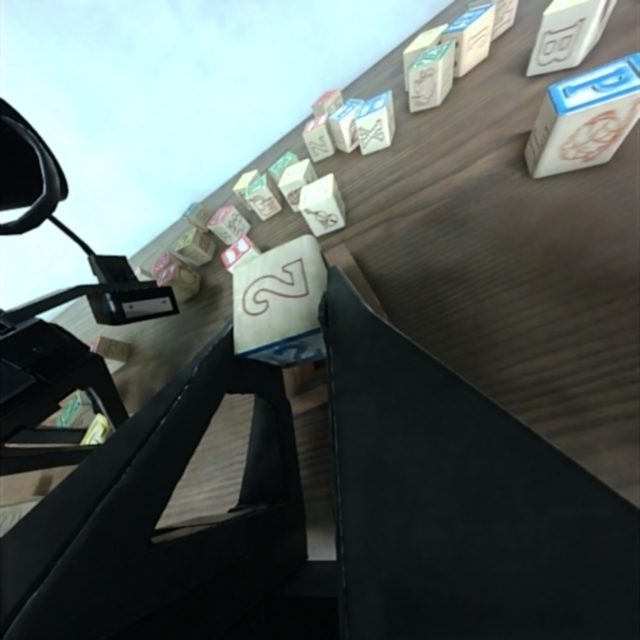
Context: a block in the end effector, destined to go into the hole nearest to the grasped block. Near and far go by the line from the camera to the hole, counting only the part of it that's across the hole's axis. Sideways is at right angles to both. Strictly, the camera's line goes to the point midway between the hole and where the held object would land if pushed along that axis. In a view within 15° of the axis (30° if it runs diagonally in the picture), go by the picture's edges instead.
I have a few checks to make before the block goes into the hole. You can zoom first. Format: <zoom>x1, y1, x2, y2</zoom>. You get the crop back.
<zoom>220, 250, 430, 460</zoom>
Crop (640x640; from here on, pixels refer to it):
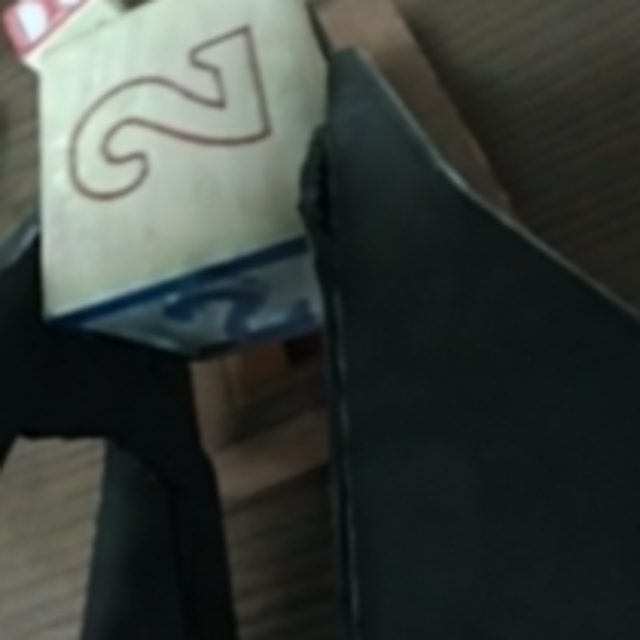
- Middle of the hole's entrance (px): [309, 252]
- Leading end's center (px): [280, 228]
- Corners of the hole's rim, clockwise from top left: [210, 218], [363, 135], [438, 297], [248, 385]
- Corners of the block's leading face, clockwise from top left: [176, 167], [355, 101], [413, 304], [200, 365]
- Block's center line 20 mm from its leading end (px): [212, 168]
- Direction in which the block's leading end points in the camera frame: [0.33, 0.34, 0.88]
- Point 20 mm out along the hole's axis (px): [246, 197]
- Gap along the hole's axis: 15.3 mm
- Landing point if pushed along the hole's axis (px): [325, 267]
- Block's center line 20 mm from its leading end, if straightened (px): [196, 154]
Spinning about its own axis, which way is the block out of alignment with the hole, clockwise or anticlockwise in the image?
It's out clockwise.
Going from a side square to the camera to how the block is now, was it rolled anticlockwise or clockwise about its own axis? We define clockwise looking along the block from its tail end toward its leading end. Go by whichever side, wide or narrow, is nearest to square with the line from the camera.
Clockwise
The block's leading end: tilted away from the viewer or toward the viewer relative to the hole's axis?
Away
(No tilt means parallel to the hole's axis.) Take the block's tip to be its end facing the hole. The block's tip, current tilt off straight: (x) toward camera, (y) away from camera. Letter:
y
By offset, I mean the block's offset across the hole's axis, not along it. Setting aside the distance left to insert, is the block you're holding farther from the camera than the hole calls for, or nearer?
Nearer
